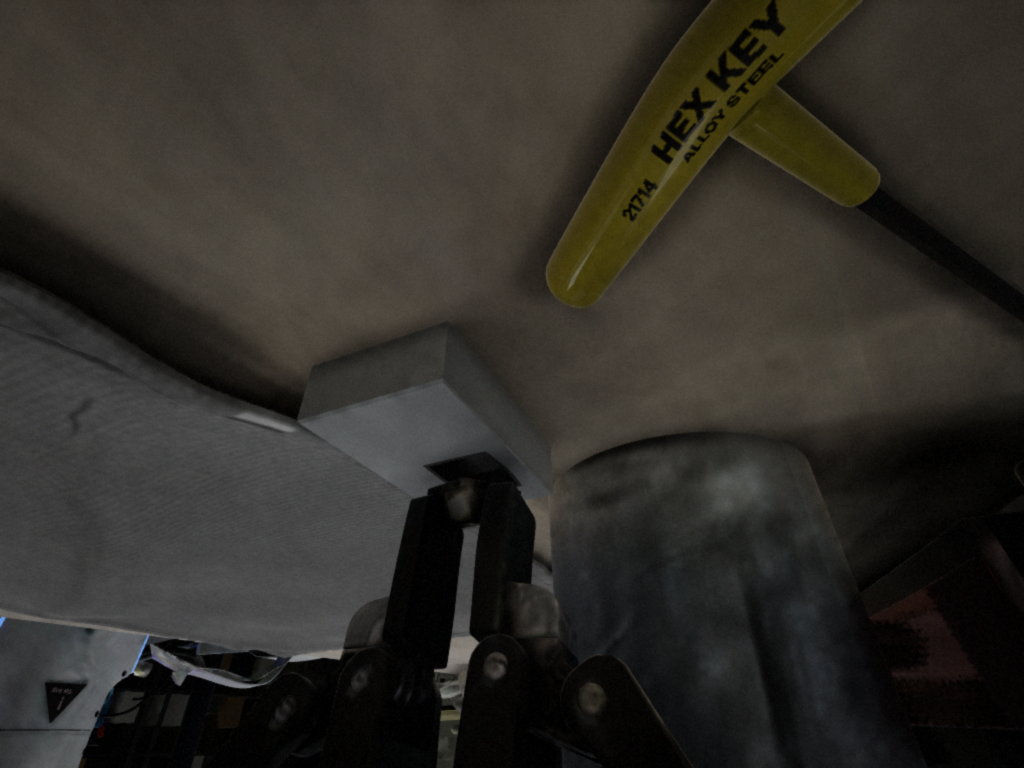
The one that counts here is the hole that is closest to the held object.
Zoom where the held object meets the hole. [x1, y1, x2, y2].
[430, 410, 580, 560]
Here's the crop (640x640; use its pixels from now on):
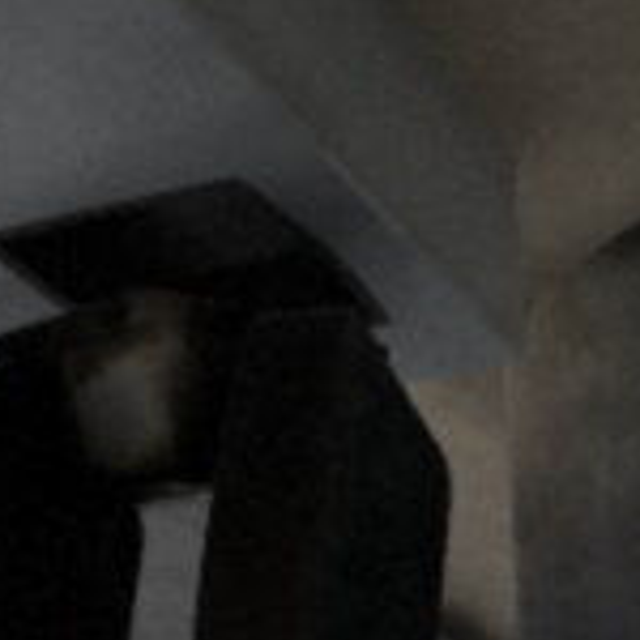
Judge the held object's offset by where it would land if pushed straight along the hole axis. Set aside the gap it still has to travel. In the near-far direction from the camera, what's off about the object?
It's too near the camera.
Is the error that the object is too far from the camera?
No
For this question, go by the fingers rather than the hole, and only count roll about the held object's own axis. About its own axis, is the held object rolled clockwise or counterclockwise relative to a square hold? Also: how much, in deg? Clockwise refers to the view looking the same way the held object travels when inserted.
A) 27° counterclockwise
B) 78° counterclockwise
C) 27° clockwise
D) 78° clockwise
A
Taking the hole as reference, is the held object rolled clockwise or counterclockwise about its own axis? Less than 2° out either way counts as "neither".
Counterclockwise
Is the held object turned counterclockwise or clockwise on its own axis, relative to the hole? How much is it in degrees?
22° counterclockwise
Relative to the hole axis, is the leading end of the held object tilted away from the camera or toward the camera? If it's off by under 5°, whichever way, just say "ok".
Toward
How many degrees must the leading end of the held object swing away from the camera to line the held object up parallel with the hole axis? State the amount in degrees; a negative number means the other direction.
9
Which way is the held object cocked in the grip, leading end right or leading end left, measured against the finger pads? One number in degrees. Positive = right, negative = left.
4
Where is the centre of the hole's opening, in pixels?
[195, 281]
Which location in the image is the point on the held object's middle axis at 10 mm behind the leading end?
[189, 495]
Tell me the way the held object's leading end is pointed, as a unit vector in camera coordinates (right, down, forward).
[0.01, -0.89, 0.45]
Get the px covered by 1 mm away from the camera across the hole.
6.3
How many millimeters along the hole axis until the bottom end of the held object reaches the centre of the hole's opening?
6 mm
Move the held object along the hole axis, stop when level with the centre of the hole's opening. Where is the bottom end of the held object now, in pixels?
[198, 258]
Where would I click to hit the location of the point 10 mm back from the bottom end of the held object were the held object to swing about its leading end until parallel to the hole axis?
[189, 488]
